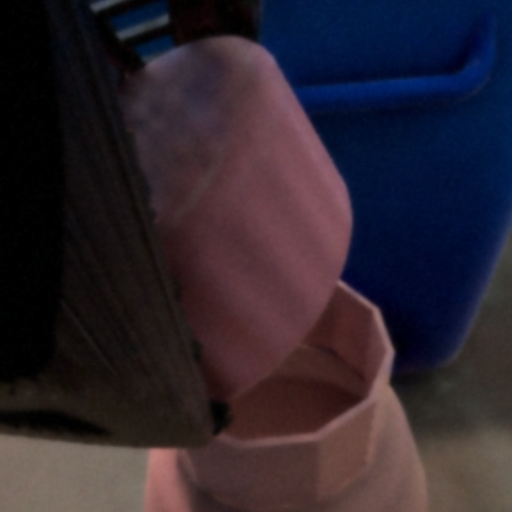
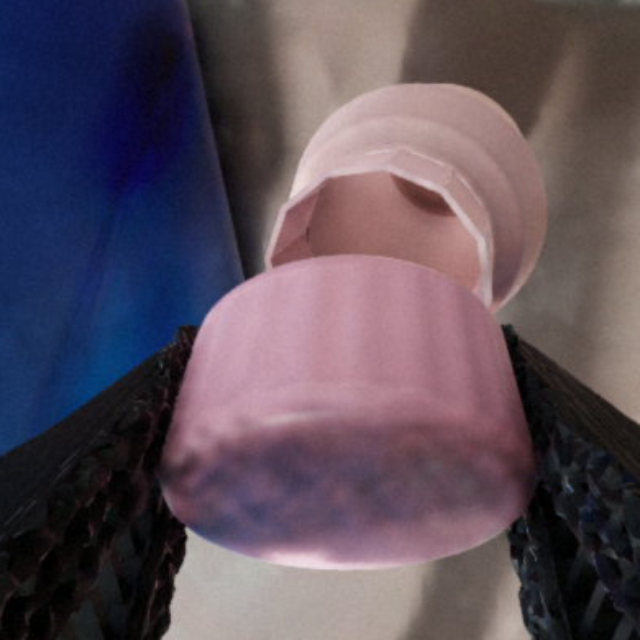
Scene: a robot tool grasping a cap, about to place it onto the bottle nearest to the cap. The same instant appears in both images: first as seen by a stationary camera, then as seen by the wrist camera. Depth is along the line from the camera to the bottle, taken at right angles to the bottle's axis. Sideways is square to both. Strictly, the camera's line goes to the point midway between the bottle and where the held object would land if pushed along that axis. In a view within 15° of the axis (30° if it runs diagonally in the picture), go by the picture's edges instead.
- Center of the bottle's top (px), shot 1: (269, 340)
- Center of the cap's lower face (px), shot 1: (214, 275)
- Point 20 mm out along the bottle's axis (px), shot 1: (260, 257)
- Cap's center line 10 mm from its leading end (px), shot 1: (176, 240)
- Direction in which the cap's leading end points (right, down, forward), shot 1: [0.50, 0.48, 0.72]
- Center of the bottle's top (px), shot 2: (372, 278)
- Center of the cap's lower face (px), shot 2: (351, 354)
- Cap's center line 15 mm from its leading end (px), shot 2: (350, 436)
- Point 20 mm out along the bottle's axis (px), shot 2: (346, 320)
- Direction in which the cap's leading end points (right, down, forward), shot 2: [-0.01, -0.61, 0.79]
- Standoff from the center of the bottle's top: 15.8 mm
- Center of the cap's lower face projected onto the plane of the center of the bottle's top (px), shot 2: (371, 316)
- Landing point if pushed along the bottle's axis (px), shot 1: (227, 338)

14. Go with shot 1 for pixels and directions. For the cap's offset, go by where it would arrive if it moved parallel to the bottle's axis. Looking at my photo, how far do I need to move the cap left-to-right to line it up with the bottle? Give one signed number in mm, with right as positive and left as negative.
+8.1 mm

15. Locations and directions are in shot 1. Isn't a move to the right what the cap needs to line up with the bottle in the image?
Yes

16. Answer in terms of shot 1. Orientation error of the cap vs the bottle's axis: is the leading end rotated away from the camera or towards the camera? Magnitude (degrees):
7° away

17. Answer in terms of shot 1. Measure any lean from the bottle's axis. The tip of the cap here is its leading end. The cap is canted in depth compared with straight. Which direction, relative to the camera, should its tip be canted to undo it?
Toward the camera

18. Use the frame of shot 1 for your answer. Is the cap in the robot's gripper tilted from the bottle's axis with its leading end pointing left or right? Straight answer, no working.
Right

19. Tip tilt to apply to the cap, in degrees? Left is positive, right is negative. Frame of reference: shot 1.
+29°

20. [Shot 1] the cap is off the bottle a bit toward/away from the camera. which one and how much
away, 2.4 mm

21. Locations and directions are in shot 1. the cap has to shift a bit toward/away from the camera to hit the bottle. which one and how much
toward, 2.4 mm

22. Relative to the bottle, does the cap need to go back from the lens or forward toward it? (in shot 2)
Forward toward the lens, 7.7 mm.

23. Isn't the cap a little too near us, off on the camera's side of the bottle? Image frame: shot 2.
No
